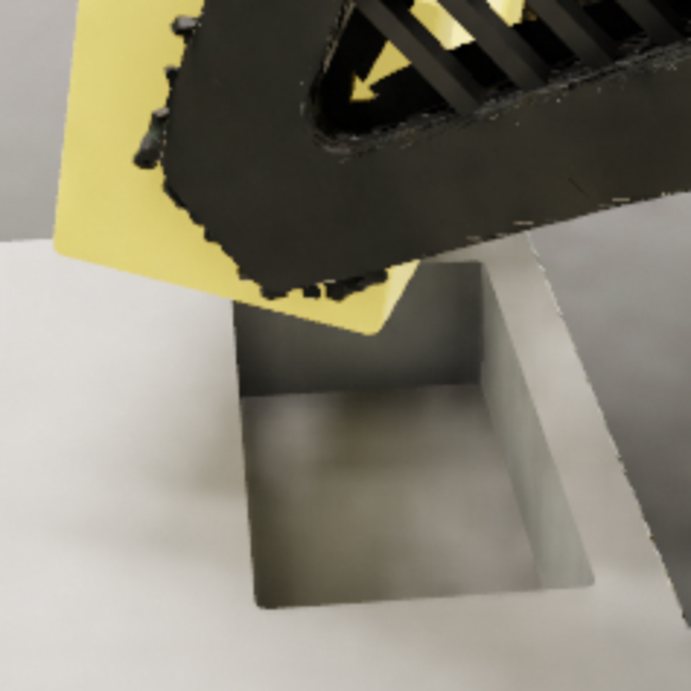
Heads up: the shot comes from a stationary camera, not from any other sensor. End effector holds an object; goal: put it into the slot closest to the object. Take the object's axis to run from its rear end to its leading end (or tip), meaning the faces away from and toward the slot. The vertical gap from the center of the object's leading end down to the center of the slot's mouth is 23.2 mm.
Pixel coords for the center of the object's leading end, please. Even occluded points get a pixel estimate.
(305, 179)
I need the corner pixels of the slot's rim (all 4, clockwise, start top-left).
(229, 274), (483, 260), (597, 586), (255, 610)
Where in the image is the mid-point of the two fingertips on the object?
(306, 117)
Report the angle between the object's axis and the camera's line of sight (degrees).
69°
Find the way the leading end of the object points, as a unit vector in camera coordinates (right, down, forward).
[-0.15, 0.92, 0.36]
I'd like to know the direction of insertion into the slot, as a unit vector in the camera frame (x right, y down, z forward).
[0.01, 0.90, 0.43]
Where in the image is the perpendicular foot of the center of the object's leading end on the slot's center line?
(387, 200)
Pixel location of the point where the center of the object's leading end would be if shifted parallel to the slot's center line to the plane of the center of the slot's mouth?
(310, 384)
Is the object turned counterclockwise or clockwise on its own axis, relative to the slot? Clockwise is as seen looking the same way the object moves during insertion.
Clockwise
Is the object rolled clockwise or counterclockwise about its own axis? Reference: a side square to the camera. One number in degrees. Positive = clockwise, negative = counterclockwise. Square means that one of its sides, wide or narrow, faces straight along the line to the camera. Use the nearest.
12
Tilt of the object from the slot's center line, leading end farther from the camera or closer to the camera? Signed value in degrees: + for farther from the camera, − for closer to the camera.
-4
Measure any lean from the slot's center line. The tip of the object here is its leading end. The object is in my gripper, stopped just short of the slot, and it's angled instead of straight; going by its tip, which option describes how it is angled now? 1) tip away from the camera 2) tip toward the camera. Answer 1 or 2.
2
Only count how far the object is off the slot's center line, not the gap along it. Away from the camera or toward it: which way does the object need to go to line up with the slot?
toward
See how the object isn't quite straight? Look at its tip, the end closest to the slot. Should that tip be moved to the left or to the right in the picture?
Right
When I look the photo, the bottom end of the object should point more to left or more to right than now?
right
